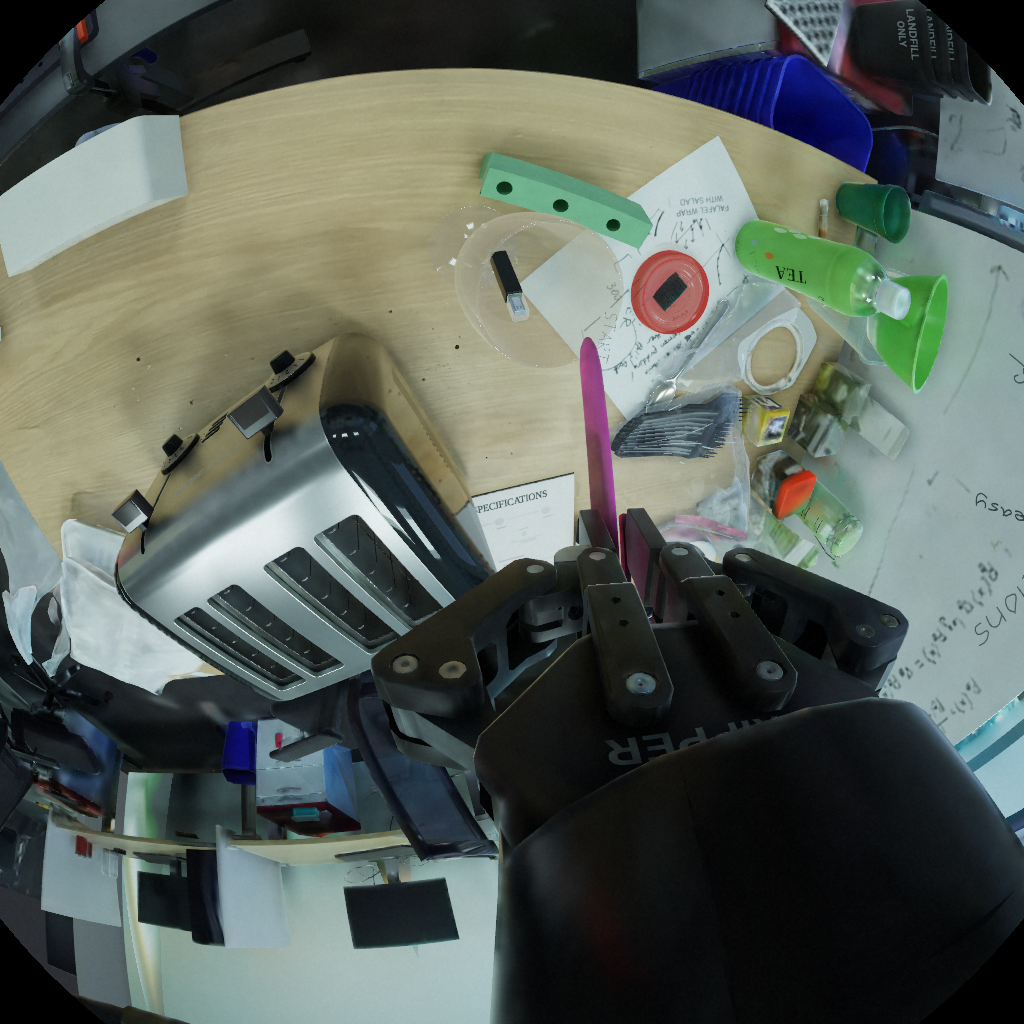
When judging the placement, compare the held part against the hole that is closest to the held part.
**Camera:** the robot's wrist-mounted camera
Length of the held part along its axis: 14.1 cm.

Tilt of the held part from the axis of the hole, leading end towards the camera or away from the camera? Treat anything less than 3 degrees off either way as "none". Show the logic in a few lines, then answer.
If it were straight, the held part would be seen about 39° from end-on
It's seen about 52° from end-on
Its tail end leans 52 - 39 = 13° away from the camera, so its leading end points towards the camera
=> Towards
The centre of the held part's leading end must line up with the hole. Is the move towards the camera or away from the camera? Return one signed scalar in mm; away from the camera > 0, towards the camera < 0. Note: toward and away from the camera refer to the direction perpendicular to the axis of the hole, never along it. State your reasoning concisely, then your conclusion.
Leading end at [587, 337], hole at [560, 205]
Gap along the axis ≈ 166.5 mm
Pushed straight in, it lands at [560, 208]
Its miss has a component of 2.5 px away from the camera
Scale that way ≈ 1.17 px/mm
Offset = 2.5 / 1.17 = 2.1 mm
=> -2.1
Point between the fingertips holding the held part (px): [611, 532]
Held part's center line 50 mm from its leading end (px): [597, 431]
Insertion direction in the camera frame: [0.01, -0.87, 0.50]
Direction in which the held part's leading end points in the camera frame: [-0.01, -0.96, 0.29]
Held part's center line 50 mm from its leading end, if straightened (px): [600, 415]
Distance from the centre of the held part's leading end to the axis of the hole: 2.2 mm
